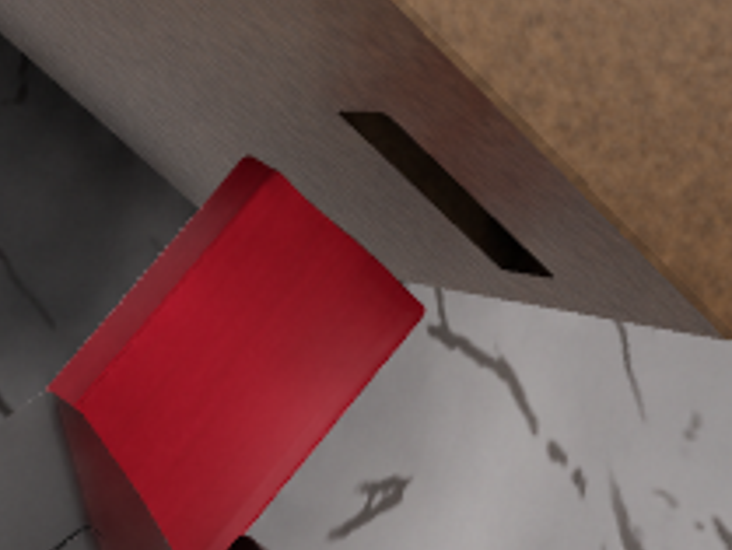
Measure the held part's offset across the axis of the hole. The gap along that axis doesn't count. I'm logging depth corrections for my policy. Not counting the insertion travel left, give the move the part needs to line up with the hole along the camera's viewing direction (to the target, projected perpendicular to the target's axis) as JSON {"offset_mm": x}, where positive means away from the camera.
{"offset_mm": -4.5}
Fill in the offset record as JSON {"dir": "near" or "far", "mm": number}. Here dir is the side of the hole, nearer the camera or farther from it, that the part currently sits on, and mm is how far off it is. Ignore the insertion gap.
{"dir": "far", "mm": 4.5}
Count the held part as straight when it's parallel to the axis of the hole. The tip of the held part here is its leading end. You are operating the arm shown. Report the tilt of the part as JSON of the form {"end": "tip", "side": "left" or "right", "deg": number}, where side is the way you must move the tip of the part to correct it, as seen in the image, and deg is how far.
{"end": "tip", "side": "left", "deg": 4}
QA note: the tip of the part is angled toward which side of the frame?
Right
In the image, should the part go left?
No
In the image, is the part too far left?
Yes
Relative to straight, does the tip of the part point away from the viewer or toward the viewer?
toward
